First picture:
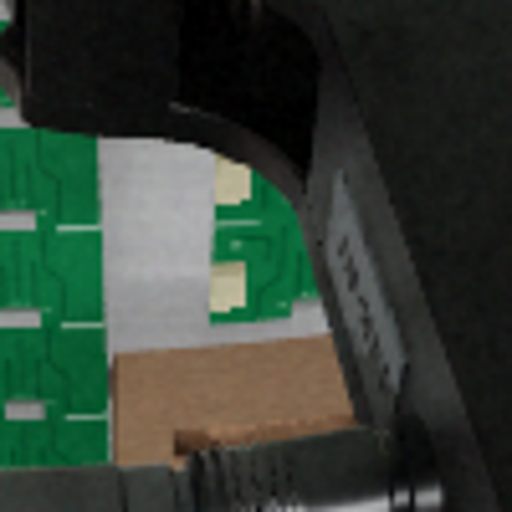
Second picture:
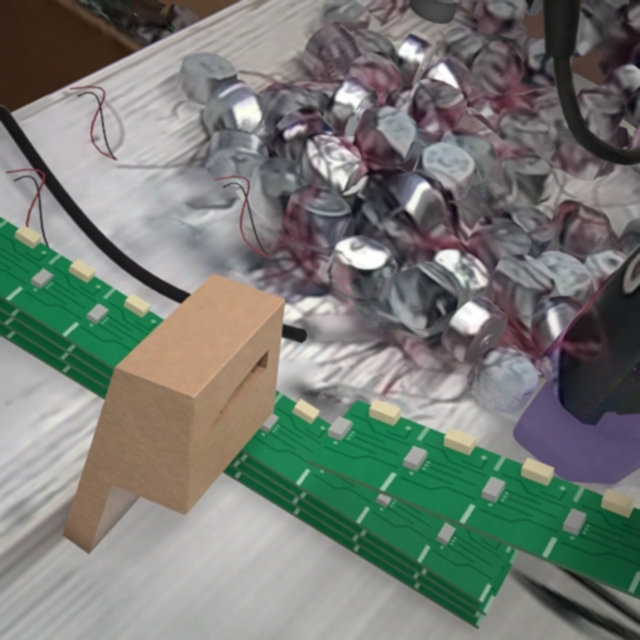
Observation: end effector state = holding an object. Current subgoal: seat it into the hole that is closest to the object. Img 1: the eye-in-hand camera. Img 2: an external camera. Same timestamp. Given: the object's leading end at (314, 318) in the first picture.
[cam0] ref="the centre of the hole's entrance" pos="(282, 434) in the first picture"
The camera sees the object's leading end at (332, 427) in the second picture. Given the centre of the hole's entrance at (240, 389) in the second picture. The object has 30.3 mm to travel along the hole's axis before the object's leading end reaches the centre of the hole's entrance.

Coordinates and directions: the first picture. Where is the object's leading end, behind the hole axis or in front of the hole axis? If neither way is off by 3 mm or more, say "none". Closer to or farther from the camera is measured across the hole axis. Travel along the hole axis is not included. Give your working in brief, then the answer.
The first picture: leading end at (314, 318), hole at (282, 434)
The second picture: leading end at (332, 427), hole at (240, 389)
Let g be the gap along the axis, d the offset away from the first picture's camera, and s the offset to the right in the first picture
s ≈ 3.9 mm
In the first picture it looks 19.3 mm out along the axis: 0.68 g + 0.73 d - 0.01 s = 19.3
In the second picture it looks 27.2 mm out along the axis: 0.94 g + 0.18 d - 0.28 s = 27.2
Solving: g = 30.5 mm, d = -1.9 mm
Answer: none
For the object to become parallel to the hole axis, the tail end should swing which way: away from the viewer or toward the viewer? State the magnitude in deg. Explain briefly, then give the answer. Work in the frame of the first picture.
Leading end at (314, 318)
10 mm back along its center line: (317, 274)
If it were straight, that would be at (315, 273)
The difference has a component of 0.3 px toward the viewer
At about 4.03 px/mm, that's 0.3 / 4.03 = 0.1 mm
Its tail end leans asin(0.1 / 10) = 1° that way, so its leading end points away from the viewer
Answer: away, 1 deg
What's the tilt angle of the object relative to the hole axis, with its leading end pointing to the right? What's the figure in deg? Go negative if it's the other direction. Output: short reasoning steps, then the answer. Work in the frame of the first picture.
Leading end at (314, 318)
10 mm back along its center line: (317, 274)
If it were straight, that would be at (315, 273)
The difference has a component of 2.0 px to the right
At about 7.02 px/mm, that's 2.0 / 7.02 = 0.3 mm
Its tail end leans asin(0.3 / 10) = 2° that way, so its leading end points to the left
Answer: -2
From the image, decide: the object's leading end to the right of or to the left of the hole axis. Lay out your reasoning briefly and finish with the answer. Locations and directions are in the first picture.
Leading end at (314, 318), hole at (282, 434)
Gap along the axis ≈ 30.3 mm
Pushed straight in, it lands at (307, 440)
Its miss has a component of 25.7 px to the right
Scale that way ≈ 6.53 px/mm
Offset = 25.7 / 6.53 = 3.9 mm
Answer: right
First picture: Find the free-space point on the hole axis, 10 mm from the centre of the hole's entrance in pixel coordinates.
(284, 396)
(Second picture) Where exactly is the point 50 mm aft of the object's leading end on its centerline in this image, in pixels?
(502, 494)
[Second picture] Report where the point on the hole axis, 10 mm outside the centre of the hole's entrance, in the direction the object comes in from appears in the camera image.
(271, 401)
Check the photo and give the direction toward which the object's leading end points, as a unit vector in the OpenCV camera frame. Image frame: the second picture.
[-0.89, -0.32, 0.33]
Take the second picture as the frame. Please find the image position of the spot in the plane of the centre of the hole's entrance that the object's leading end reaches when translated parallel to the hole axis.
(234, 390)
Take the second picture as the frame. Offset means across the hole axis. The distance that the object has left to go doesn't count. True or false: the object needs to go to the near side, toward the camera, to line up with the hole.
False
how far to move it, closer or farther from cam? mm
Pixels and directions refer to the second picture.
farther, 4.2 mm
